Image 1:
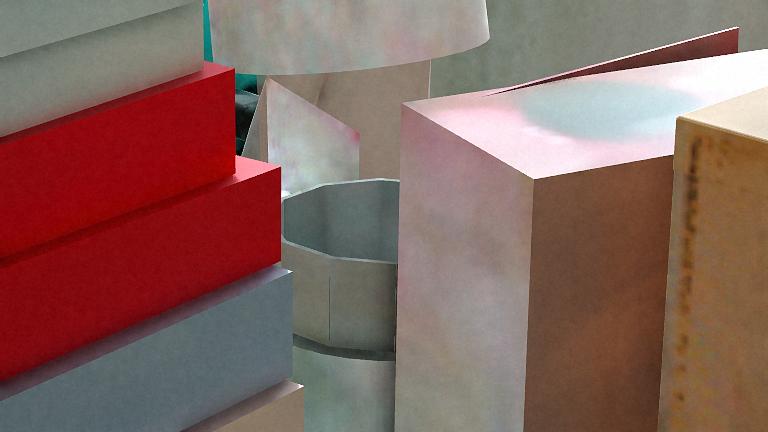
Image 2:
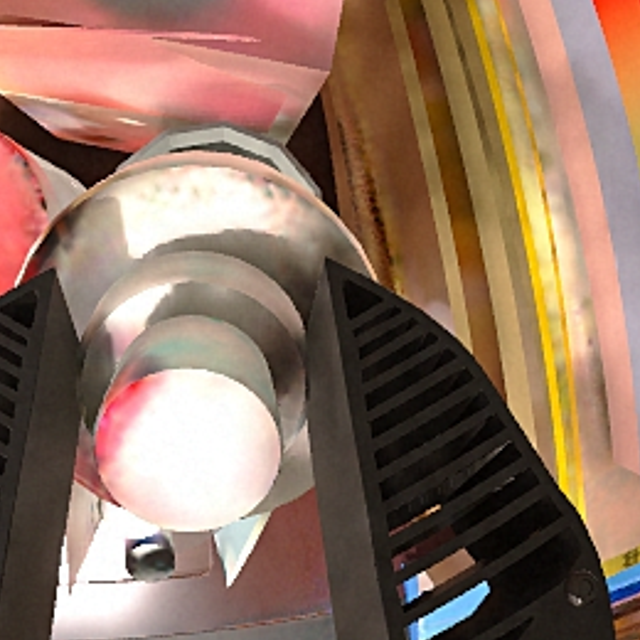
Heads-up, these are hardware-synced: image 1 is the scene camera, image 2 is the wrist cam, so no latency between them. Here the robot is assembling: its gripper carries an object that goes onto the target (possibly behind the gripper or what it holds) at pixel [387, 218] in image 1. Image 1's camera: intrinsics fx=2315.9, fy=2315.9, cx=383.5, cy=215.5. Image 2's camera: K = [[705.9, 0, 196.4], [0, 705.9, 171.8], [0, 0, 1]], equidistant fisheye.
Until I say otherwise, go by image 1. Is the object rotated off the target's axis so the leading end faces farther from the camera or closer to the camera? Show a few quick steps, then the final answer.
If it were straight, the object would be seen about 74° from end-on
It's seen about 82° from end-on
Its upper end leans 82 - 74 = 8° farther from the camera, so its leading end points closer to the camera
Answer: closer

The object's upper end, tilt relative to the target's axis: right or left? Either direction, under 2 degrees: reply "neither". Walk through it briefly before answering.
Leading end at [351, 50]
10 mm back along its center line: [347, 5]
If it were straight, that would be at [352, 6]
The difference has a component of 5.2 px left
At about 4.54 px/mm, that's 5.2 / 4.54 = 1.1 mm
Its upper end leans asin(1.1 / 10) = 6° that way, so its leading end points right
Answer: left

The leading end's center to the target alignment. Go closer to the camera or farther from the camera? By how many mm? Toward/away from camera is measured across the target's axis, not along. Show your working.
Leading end at [351, 50], target at [387, 218]
Gap along the axis ≈ 34.8 mm
Pushed straight on, it lands at [349, 197]
Its miss has a component of 20.7 px farther from the camera
Scale that way ≈ 1.52 px/mm
Offset = 20.7 / 1.52 = 13.6 mm
Answer: 13.6 mm closer

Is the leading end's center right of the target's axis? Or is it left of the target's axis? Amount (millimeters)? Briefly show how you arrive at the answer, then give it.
Leading end at [351, 50], target at [387, 218]
Gap along the axis ≈ 34.8 mm
Pushed straight on, it lands at [349, 197]
Its miss has a component of 38.6 px left
Scale that way ≈ 4.46 px/mm
Offset = 38.6 / 4.46 = 8.7 mm
Answer: 8.7 mm left

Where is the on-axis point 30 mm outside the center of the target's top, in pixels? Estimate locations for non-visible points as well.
[390, 89]

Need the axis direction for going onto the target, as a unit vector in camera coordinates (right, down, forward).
[-0.02, 0.94, 0.34]

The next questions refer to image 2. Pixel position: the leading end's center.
[199, 320]

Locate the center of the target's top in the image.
[211, 237]

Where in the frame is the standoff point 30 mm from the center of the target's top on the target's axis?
[211, 233]

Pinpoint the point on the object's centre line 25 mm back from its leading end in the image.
[195, 365]

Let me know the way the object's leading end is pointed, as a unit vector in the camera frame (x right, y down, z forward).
[0.03, -0.06, 1.00]

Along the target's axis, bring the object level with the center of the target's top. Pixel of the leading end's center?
[202, 306]
